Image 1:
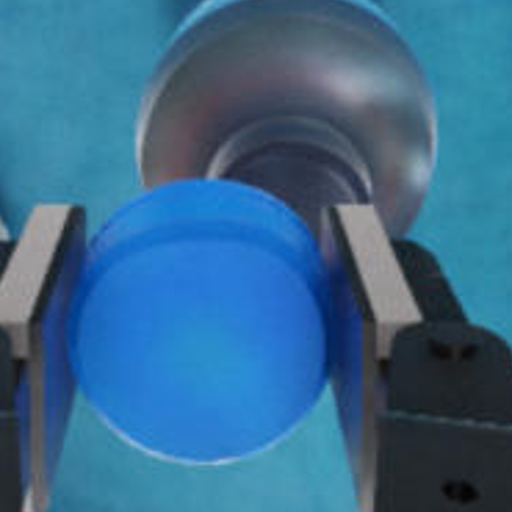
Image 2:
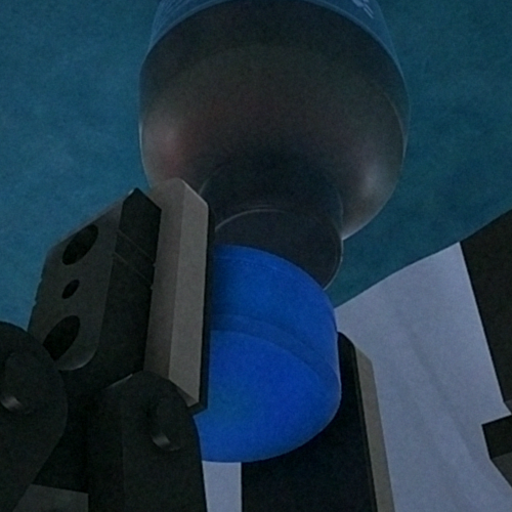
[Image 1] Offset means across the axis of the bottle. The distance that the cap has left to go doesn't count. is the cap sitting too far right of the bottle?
no
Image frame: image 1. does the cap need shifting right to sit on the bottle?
yes
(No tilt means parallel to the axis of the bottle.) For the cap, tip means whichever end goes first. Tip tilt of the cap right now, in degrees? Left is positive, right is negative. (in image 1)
+3°
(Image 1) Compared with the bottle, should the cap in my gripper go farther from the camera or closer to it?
It should go farther from the camera.
